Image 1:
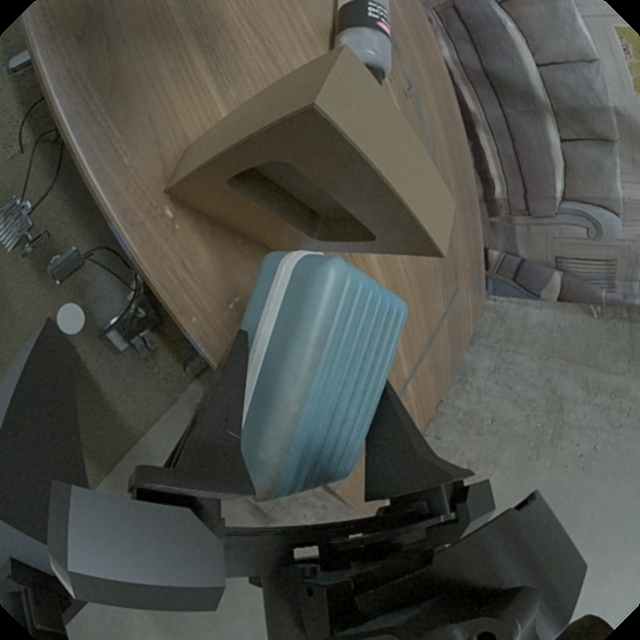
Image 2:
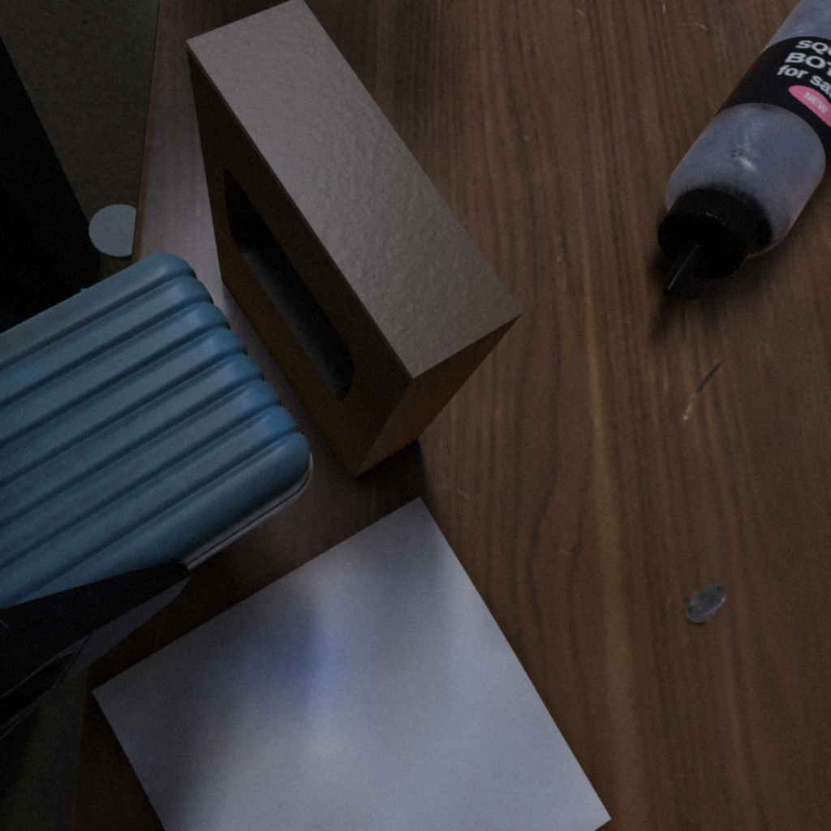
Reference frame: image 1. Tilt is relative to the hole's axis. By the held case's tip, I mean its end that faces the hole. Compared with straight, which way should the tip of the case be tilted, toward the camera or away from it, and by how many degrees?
Away from the camera, 3°
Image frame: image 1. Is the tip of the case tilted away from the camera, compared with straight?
No
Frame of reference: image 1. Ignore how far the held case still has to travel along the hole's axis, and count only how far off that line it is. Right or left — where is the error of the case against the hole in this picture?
Right
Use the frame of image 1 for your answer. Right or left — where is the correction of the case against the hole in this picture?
Left
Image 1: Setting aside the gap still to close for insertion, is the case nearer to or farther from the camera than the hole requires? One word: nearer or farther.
farther
